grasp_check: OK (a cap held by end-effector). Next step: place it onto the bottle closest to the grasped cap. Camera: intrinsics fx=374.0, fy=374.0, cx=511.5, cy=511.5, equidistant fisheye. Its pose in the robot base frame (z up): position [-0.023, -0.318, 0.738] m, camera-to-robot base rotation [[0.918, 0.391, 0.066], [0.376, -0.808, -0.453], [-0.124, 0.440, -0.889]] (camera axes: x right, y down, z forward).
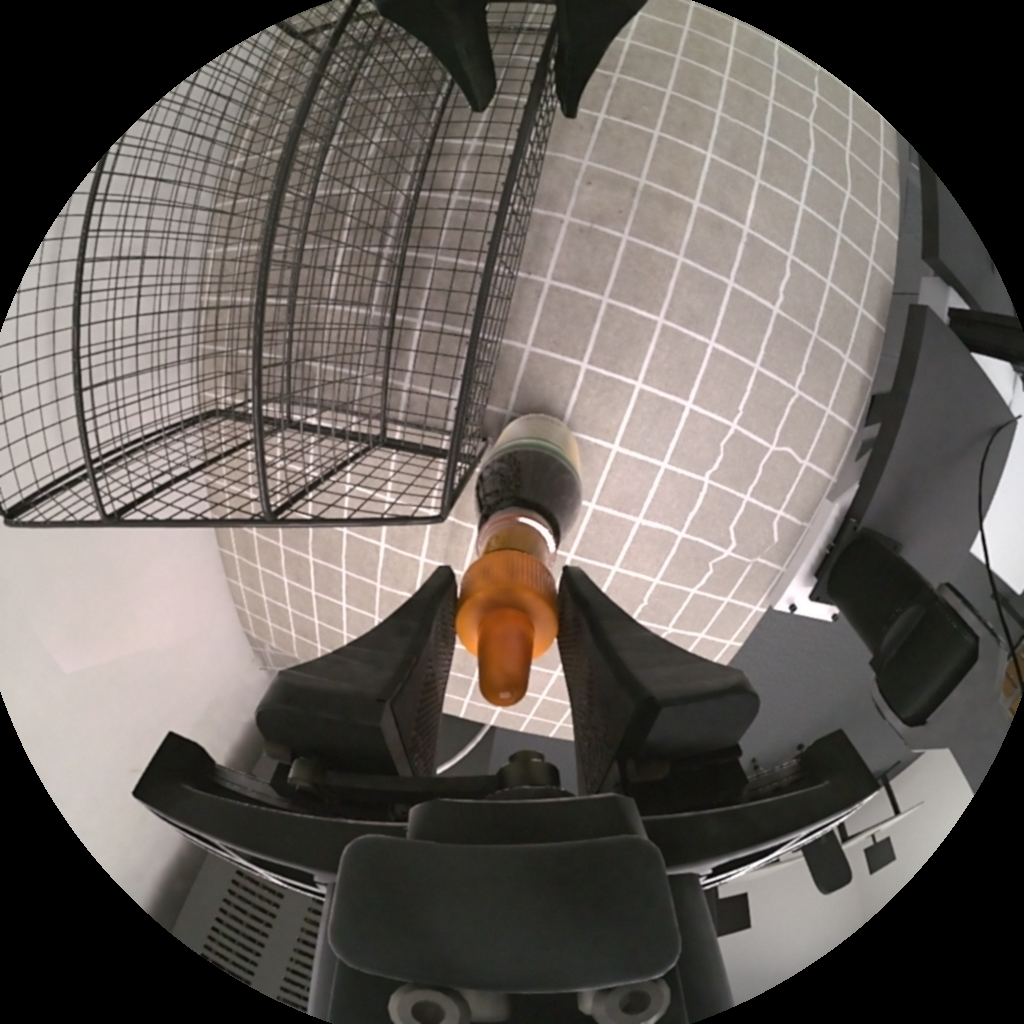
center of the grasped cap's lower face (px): [508, 593]
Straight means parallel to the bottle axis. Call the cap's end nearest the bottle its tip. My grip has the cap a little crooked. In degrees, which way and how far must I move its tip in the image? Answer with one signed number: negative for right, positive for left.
-5°
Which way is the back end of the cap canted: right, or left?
It's canted right.
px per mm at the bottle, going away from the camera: 2.3
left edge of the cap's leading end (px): [460, 584]
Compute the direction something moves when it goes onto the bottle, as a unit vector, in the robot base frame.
[0.00, 0.00, -1.00]
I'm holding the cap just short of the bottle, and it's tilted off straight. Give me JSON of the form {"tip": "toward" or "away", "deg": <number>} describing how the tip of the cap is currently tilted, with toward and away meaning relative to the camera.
{"tip": "away", "deg": 7}
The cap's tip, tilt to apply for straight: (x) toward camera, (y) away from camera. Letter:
x
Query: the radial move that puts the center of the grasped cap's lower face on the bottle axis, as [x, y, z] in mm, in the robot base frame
[-0.5, -0.3, 0.0]
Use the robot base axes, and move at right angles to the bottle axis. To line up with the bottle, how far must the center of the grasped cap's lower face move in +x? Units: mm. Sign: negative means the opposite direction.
-0.5
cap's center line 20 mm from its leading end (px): [505, 630]
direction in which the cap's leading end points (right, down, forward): [0.02, -0.34, 0.94]
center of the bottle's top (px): [509, 578]
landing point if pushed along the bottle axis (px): [511, 578]
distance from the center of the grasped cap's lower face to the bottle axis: 0.6 mm
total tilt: 8°
